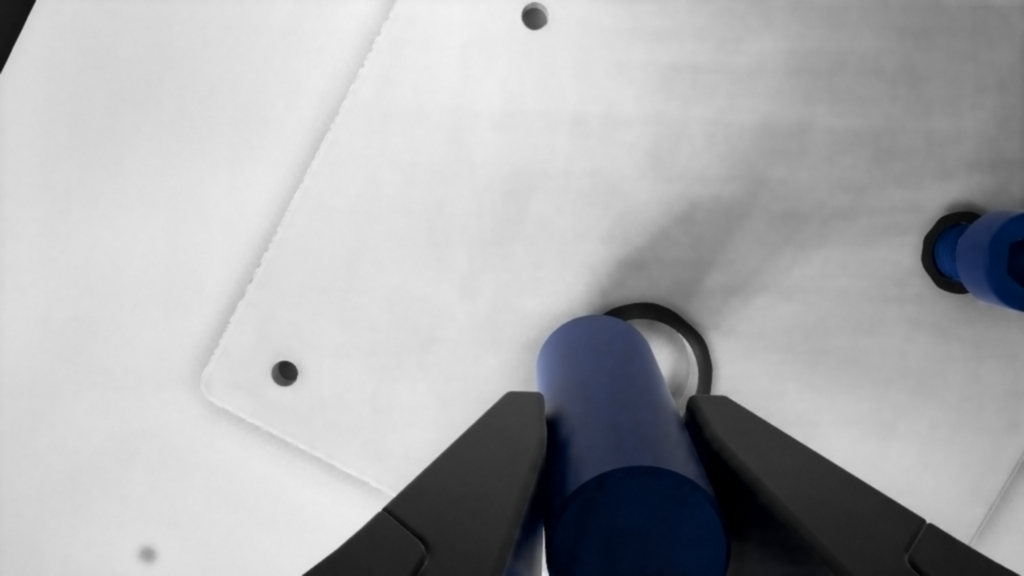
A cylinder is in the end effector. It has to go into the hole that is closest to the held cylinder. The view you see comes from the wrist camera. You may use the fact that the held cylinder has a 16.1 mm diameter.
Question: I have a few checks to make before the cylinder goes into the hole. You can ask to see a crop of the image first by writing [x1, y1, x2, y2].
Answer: [340, 176, 740, 576]
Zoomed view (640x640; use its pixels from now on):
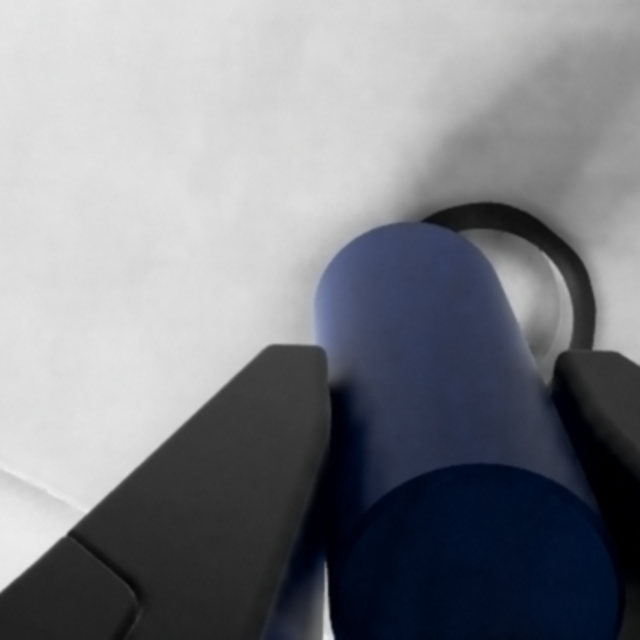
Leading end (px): (408, 312)
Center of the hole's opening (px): (480, 323)
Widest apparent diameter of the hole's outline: 191 px
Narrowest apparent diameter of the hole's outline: 185 px
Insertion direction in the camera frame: [-0.01, -0.10, 0.99]
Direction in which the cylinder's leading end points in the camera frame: [0.01, -0.24, 0.97]

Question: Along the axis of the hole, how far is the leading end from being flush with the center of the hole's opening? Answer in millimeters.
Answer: Unclear from nearly end-on: probably 0 to 15 mm. A side view would settle it.
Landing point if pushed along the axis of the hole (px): (399, 294)
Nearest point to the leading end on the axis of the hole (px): (494, 342)
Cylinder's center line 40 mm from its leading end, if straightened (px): (470, 436)

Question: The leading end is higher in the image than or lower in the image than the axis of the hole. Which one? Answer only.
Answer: Higher

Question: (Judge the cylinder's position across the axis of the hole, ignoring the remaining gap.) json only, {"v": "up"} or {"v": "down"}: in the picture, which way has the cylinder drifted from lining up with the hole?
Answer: {"v": "up"}

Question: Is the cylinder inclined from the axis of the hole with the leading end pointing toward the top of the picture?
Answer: Yes

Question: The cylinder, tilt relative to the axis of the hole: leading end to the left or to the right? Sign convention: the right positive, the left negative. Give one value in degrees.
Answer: 0.8
